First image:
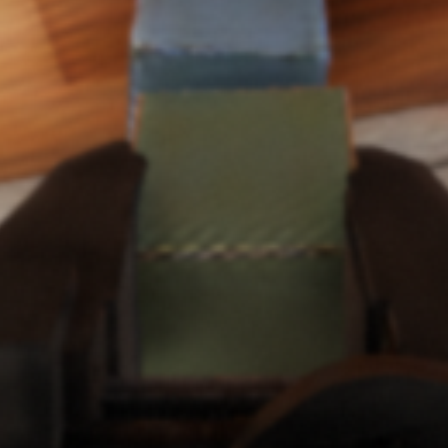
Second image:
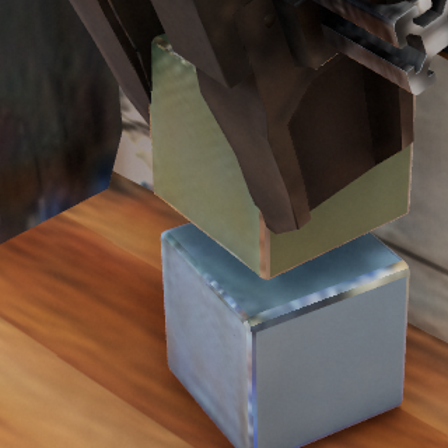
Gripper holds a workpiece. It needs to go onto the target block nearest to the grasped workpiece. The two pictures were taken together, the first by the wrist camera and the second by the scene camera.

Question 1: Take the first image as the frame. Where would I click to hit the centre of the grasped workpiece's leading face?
(247, 165)
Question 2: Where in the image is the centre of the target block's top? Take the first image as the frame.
(224, 129)
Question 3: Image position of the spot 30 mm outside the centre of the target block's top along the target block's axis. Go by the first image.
(218, 294)
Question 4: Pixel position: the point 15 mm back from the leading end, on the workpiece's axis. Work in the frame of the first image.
(245, 245)
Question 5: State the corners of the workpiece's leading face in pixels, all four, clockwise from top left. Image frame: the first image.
(137, 89), (347, 83), (349, 236), (155, 241)
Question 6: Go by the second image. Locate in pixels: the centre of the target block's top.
(282, 246)
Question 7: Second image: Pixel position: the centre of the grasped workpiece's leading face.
(280, 204)
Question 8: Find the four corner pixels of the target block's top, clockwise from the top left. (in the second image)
(157, 228), (310, 177), (413, 264), (248, 325)
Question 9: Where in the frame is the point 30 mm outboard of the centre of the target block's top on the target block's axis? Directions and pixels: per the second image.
(281, 79)
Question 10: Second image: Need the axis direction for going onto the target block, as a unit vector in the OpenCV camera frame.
[0.04, 0.84, 0.55]
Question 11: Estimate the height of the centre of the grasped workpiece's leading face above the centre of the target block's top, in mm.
5.3
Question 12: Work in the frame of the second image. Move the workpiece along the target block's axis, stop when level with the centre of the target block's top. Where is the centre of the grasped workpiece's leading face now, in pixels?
(280, 231)
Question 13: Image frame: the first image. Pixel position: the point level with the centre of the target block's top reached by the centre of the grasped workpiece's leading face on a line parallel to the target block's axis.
(247, 140)
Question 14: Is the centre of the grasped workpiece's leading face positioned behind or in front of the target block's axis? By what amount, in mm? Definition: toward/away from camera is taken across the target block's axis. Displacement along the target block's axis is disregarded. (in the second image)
4.1 mm behind
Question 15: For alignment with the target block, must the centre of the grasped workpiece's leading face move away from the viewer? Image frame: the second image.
No
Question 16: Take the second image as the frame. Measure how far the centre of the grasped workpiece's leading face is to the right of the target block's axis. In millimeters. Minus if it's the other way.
-0.3
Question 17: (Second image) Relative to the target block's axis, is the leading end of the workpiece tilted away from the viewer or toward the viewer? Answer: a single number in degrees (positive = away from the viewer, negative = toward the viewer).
0.5
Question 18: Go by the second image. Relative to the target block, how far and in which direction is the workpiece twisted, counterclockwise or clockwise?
It's twisted 6.5° counterclockwise.
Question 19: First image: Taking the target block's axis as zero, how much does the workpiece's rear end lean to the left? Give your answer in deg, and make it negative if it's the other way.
0.5
